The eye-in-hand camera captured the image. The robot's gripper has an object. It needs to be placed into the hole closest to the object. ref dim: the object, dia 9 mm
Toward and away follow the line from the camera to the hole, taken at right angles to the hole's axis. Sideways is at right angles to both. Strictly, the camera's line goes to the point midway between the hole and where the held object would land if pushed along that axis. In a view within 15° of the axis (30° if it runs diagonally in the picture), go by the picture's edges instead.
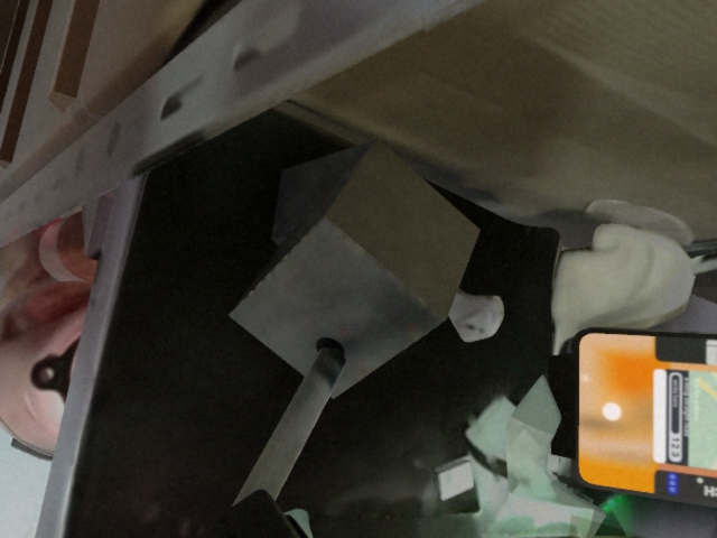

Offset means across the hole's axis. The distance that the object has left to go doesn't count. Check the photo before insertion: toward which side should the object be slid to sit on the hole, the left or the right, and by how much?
The left, 2 mm
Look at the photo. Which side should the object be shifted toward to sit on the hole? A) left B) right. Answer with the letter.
A
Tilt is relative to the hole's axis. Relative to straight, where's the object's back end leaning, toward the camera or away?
It's leaning away from the camera.
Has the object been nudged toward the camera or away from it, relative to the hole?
Toward it
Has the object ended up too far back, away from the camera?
No
